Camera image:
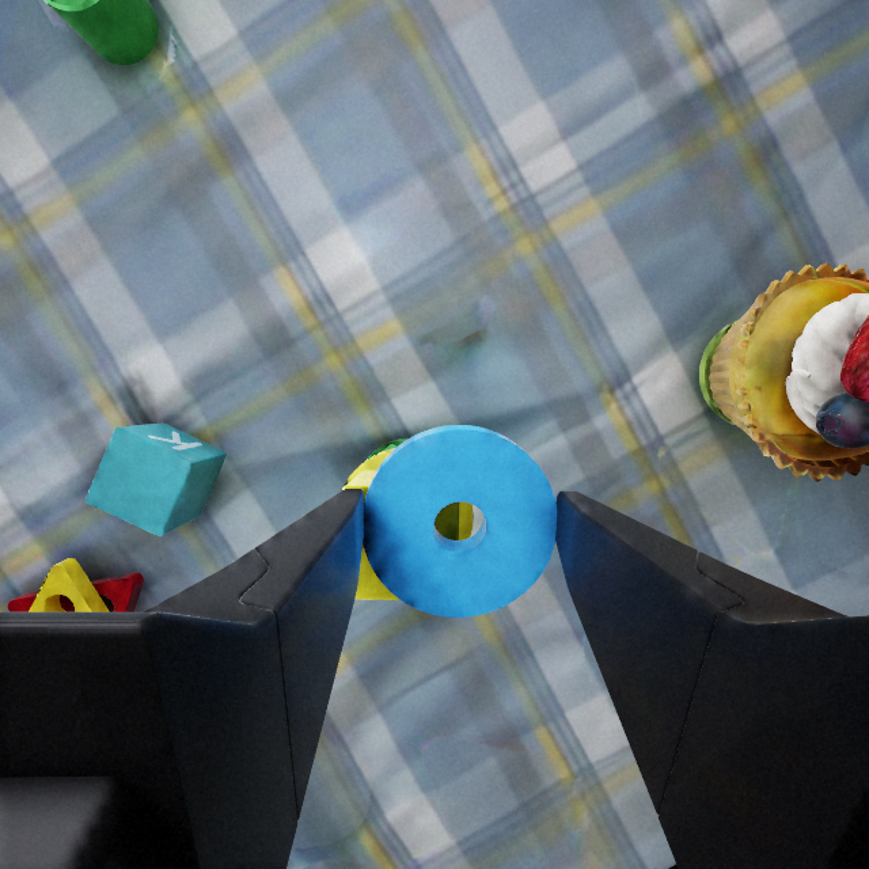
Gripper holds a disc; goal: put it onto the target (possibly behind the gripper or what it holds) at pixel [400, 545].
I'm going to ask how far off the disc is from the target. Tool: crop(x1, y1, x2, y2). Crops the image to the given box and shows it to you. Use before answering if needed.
crop(250, 270, 640, 660)
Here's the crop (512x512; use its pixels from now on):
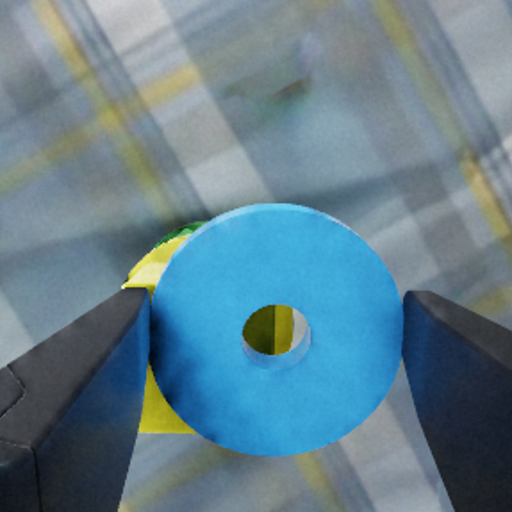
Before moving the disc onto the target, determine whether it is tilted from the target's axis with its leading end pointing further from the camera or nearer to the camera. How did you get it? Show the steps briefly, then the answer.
Leading end at [273, 322]
10 mm back along its center line: [277, 343]
If it were straight, that would be at [275, 337]
The difference has a component of 5.8 px further from the camera
At about 5.95 px/mm, that's 5.8 / 5.95 = 1.0 mm
Its rear end leans asin(1.0 / 10) = 6° that way, so its leading end points nearer to the camera
Answer: nearer
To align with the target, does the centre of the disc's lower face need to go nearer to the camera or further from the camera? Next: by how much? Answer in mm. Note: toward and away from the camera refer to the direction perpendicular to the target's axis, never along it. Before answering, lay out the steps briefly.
Leading end at [273, 322], target at [198, 361]
Gap along the axis ≈ 8.7 mm
Pushed straight on, it lands at [271, 311]
Its miss has a component of 57.0 px nearer to the camera
Scale that way ≈ 5.04 px/mm
Offset = 57.0 / 5.04 = 11.3 mm
Answer: 11.3 mm further
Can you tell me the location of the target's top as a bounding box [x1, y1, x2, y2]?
[119, 283, 278, 438]
